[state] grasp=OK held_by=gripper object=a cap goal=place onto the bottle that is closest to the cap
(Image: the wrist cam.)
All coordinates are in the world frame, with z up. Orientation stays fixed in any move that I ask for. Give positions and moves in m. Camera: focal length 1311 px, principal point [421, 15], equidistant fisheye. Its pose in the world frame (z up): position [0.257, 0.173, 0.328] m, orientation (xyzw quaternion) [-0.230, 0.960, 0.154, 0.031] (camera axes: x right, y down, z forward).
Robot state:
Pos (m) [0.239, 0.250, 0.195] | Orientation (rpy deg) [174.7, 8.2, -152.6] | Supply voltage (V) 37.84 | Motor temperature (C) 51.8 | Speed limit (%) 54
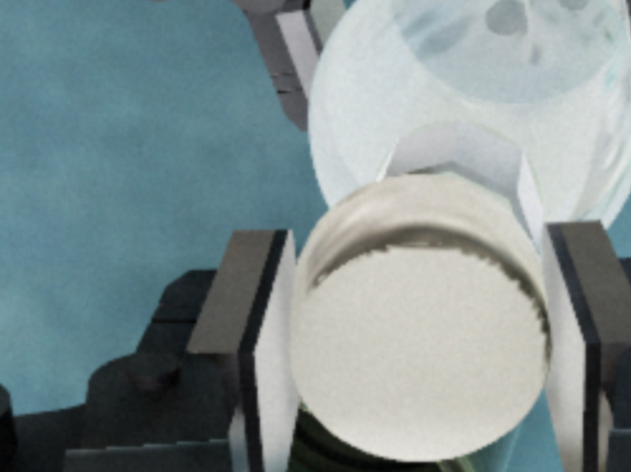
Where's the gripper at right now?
[0.239, 0.250, 0.195]

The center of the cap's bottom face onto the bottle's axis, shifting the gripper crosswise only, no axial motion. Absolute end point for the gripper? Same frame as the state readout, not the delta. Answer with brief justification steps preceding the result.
Now at [0.239, 0.250, 0.195]
Move by [-0.003, 0.002, 0.000]
x: 0.239 - 0.003 = 0.236
y: 0.250 + 0.002 = 0.252
z: 0.195 + 0.000 = 0.195
Answer: [0.236, 0.252, 0.195]
